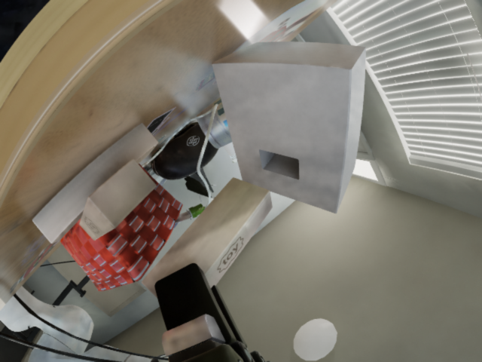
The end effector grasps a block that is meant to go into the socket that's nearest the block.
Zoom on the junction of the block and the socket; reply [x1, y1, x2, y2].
[160, 110, 330, 280]
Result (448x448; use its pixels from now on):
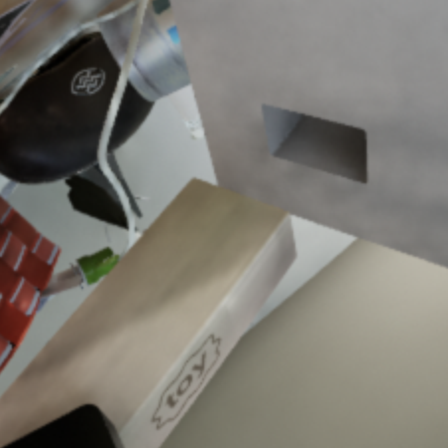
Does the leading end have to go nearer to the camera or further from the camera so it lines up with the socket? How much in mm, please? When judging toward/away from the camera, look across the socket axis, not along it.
9.0 mm nearer
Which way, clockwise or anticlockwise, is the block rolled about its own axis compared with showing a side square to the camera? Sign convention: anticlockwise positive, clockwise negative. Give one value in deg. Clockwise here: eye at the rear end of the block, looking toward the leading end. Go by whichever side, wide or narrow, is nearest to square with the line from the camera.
32
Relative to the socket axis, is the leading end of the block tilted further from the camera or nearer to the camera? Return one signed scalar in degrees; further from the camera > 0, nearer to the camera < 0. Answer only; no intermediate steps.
-2
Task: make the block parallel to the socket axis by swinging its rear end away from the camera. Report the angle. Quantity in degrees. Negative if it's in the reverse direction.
-2
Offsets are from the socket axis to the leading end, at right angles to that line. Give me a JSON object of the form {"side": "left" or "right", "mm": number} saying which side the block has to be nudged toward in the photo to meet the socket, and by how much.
{"side": "right", "mm": 2.4}
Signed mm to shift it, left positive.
-2.4 mm
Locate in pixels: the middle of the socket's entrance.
(314, 143)
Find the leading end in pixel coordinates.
(245, 216)
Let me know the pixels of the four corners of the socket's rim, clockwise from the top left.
(260, 103), (366, 130), (367, 184), (270, 155)
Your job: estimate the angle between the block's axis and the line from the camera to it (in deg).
60
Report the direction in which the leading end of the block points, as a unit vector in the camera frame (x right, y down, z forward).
[0.56, -0.66, 0.50]
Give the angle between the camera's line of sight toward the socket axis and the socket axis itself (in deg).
49
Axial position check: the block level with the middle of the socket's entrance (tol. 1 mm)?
no
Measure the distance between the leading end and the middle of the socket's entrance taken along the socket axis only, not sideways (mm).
19.9
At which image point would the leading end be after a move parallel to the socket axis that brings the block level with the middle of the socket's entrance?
(290, 157)
